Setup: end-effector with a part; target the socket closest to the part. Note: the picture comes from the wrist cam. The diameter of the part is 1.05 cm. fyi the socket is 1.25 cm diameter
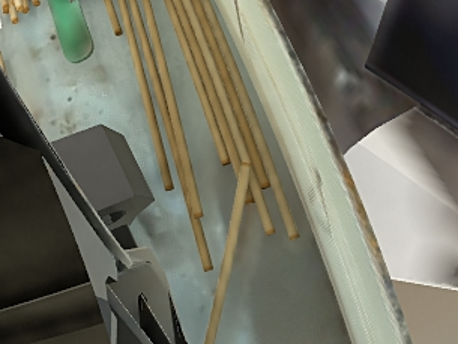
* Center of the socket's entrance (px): [105, 221]
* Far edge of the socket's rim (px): [107, 225]
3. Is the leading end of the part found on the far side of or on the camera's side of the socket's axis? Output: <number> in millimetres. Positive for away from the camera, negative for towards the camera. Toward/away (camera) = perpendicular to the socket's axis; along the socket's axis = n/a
-8.9
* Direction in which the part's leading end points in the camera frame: [-0.42, -0.88, 0.23]
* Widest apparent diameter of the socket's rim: 41 px
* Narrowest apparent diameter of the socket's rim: 10 px
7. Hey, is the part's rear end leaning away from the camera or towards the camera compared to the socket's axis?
Away
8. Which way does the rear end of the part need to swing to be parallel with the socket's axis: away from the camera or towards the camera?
Towards
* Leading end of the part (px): [110, 231]
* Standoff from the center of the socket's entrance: 5.6 mm
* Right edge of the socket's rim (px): [124, 212]
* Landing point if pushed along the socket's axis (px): [102, 214]
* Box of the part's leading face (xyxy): [93, 224, 127, 239]
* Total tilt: 8 degrees
